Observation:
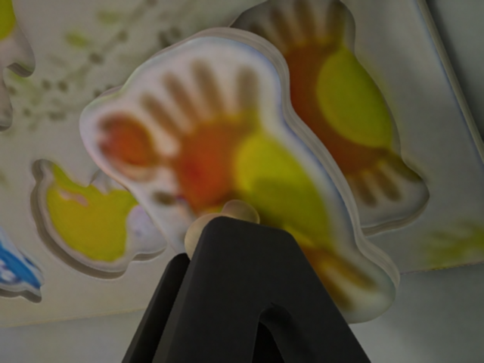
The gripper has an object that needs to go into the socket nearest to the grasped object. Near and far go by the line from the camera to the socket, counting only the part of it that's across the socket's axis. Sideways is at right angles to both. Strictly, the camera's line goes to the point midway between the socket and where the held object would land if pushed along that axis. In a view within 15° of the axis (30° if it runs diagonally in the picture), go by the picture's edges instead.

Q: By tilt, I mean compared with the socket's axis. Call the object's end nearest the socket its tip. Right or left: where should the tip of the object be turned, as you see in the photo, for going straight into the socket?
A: right
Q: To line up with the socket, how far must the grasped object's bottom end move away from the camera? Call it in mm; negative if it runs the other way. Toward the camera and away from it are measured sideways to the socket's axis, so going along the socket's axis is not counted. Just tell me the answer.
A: 3.8
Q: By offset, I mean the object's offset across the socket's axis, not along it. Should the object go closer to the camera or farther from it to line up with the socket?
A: Farther
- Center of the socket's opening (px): (300, 135)
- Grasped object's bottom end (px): (238, 200)
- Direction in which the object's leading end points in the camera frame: [0.39, -0.57, 0.73]
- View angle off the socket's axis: 35.6°
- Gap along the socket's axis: 32.1 mm
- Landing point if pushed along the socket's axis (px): (299, 117)
